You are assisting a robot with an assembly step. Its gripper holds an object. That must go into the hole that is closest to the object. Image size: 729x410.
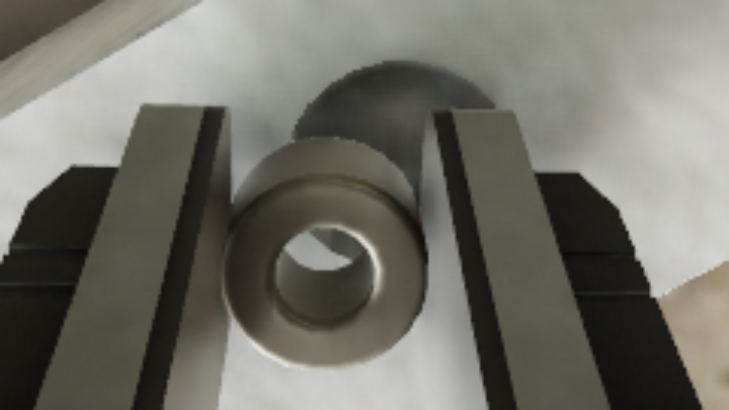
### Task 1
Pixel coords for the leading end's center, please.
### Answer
[325, 225]
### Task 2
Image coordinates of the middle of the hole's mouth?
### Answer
[399, 168]
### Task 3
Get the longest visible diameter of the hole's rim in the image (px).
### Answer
229 px
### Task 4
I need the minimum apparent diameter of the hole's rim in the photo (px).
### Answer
206 px
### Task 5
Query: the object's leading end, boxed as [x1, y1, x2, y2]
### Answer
[229, 134, 420, 314]
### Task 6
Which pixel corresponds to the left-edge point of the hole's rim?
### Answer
[285, 180]
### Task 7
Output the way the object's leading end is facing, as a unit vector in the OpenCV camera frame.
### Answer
[-0.05, -0.21, 0.98]
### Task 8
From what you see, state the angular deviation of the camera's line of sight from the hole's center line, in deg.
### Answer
26 deg
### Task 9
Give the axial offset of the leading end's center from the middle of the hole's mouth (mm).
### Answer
2 mm
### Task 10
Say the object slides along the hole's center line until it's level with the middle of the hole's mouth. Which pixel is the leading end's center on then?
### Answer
[324, 214]
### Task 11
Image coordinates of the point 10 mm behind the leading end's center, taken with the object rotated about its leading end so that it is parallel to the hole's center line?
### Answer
[327, 286]
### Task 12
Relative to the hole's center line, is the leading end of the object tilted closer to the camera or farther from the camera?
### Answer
Farther
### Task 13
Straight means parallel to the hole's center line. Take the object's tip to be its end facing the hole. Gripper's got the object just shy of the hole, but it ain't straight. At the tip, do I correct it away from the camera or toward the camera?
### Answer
Toward
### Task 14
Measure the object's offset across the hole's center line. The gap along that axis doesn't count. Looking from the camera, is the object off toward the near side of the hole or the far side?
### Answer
Far side
